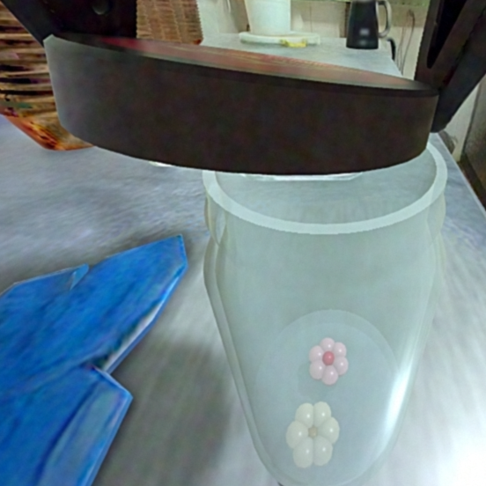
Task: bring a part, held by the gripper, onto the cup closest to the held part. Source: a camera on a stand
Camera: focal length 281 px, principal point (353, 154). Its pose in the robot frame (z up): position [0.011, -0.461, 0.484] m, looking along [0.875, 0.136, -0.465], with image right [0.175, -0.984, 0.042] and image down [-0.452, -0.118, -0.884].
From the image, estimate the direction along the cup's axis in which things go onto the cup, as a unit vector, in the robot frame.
[0.00, 0.00, -1.00]

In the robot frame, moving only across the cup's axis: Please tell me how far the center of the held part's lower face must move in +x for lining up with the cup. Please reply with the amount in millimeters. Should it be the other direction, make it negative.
4.3

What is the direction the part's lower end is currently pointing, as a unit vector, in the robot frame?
[-0.16, 0.08, -0.98]

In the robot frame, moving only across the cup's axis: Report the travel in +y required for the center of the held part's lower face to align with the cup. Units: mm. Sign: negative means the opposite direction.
-12.2

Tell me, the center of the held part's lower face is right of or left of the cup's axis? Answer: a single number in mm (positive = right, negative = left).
-13.0

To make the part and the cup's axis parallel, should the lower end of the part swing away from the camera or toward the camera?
Away

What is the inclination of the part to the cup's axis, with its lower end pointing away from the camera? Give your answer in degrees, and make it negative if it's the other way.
-7

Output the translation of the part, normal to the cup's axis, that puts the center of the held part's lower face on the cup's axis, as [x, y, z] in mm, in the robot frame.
[4.3, -12.2, 0.0]

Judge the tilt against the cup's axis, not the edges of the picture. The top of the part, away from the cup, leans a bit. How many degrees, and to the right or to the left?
8° to the right

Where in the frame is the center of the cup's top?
(329, 152)

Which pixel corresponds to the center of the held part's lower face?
(274, 112)

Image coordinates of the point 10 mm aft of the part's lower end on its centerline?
(277, 68)

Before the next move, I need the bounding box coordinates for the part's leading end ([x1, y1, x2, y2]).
[57, 85, 426, 174]

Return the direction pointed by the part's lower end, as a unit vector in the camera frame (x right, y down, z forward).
[-0.15, 0.93, 0.32]

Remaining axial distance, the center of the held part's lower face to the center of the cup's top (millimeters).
11.3 mm

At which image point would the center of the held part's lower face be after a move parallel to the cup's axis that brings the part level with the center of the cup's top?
(278, 154)

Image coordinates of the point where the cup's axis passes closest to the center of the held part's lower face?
(329, 111)
